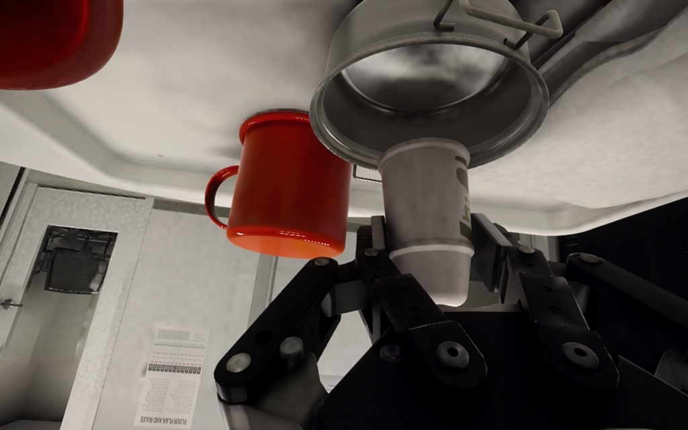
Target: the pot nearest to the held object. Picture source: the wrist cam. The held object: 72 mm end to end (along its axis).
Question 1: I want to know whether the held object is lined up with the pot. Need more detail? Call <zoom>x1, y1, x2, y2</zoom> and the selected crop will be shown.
<zoom>220, 0, 640, 420</zoom>
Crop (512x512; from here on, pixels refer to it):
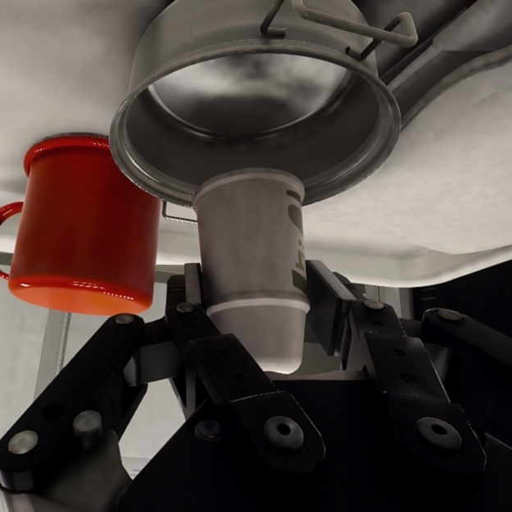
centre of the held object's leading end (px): (246, 197)
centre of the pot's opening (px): (243, 157)
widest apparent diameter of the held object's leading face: 113 px
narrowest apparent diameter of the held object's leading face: 53 px
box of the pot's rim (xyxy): [113, 55, 394, 212]
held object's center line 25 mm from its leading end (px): (250, 252)
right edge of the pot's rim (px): (387, 152)
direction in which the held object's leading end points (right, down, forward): [0.01, -0.94, 0.34]
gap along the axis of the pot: 3.4 mm
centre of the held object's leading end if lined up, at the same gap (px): (243, 165)
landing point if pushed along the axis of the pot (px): (246, 190)
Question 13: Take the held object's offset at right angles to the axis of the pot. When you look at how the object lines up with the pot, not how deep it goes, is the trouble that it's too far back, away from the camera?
Yes
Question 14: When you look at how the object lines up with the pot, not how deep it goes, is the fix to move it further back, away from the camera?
No
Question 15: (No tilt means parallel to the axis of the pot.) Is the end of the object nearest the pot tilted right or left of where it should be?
left
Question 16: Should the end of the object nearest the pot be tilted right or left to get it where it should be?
right
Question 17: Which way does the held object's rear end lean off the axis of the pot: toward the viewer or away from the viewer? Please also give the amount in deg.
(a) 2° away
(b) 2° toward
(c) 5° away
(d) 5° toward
b
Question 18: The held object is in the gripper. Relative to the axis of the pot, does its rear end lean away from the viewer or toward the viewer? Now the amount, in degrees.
2° toward
